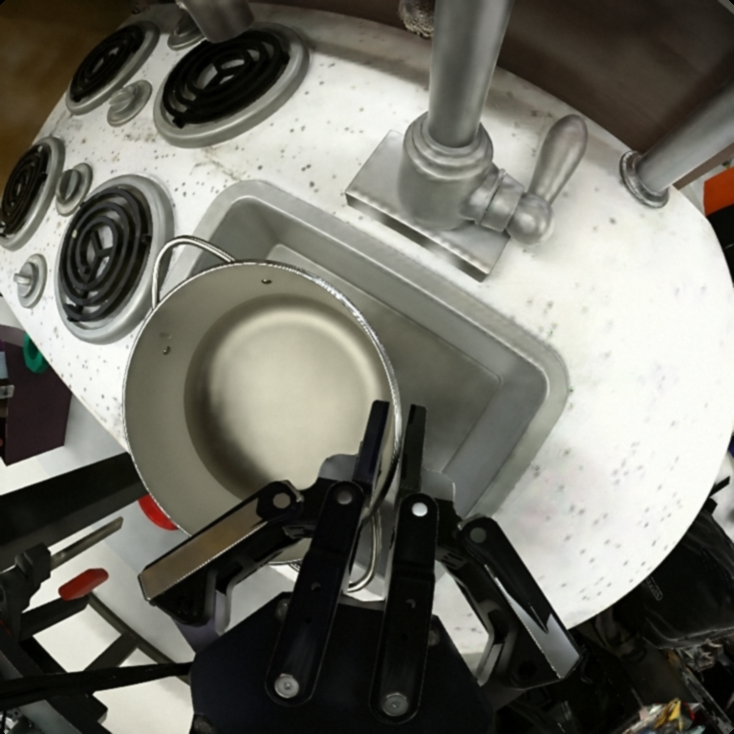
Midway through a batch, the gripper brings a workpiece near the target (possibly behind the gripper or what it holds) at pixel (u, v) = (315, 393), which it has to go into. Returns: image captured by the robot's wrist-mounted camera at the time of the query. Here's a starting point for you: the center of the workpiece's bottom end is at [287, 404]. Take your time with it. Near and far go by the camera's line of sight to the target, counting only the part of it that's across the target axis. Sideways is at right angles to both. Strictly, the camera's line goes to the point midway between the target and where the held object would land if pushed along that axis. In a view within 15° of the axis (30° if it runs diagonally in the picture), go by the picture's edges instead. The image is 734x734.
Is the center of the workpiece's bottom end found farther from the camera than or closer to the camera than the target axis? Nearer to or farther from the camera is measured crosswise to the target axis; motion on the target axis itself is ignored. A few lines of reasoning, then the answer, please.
Leading end at [287, 404], target at [315, 393]
Gap along the axis ≈ 5.3 mm
Pushed straight in, it lands at [290, 403]
Its miss has a component of 26.9 px farther from the camera
Scale that way ≈ 1.67 px/mm
Offset = 26.9 / 1.67 = 16.1 mm
Answer: farther
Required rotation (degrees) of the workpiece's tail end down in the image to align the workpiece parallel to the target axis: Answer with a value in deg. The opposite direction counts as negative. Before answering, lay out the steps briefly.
Leading end at [287, 404]
50 mm back along its center line: [248, 417]
If it were straight, that would be at [249, 419]
The difference has a component of 3.3 px up in the image
At about 2.36 px/mm, that's 3.3 / 2.36 = 1.4 mm
Its tail end leans asin(1.4 / 50) = 2° that way, so its leading end points down in the image
Answer: 2
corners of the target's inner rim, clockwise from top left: [238, 190], [557, 380], [404, 589], [131, 398]
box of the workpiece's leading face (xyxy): [207, 310, 380, 492]
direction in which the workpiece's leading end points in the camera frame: [0.12, -0.01, 0.99]
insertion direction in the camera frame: [0.10, -0.03, 0.99]
